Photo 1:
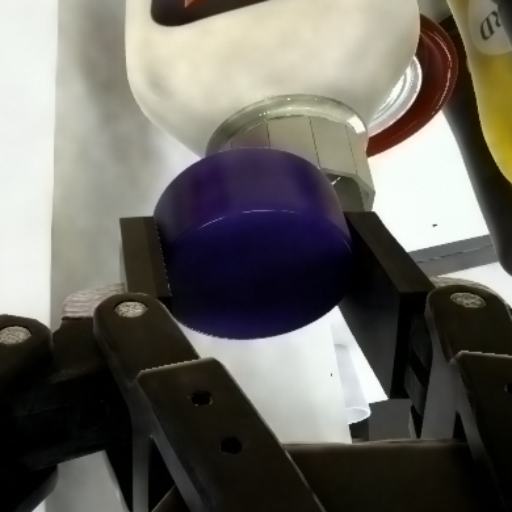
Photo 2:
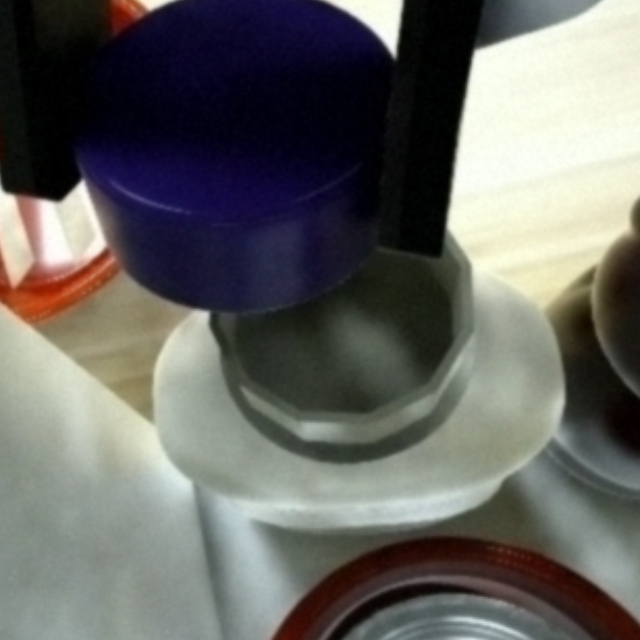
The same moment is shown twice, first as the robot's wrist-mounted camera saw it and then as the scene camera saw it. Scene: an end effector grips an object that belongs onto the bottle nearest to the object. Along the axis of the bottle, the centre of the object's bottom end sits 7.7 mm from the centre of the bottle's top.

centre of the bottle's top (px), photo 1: [295, 211]
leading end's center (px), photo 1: [242, 218]
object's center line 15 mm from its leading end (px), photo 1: [253, 271]
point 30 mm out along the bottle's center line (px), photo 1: [317, 332]
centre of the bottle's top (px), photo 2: [337, 295]
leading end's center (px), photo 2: [243, 186]
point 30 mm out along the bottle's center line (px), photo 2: [326, 197]
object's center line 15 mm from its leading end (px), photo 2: [233, 106]
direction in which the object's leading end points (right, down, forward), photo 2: [0.13, 0.55, 0.83]
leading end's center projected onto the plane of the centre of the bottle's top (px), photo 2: [251, 211]
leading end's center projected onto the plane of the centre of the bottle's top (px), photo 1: [238, 188]

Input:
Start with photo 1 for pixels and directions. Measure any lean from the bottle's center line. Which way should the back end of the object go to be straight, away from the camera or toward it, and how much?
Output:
Away from the camera, 13 degrees.

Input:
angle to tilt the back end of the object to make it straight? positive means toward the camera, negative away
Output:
-13°

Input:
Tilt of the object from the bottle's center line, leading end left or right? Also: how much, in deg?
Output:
left, 4 degrees

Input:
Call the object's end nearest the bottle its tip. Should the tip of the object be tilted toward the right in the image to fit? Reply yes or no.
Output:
yes

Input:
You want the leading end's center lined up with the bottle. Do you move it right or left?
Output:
right

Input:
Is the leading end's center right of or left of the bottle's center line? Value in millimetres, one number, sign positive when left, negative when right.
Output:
12

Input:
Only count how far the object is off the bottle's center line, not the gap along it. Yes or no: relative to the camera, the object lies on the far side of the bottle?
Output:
No
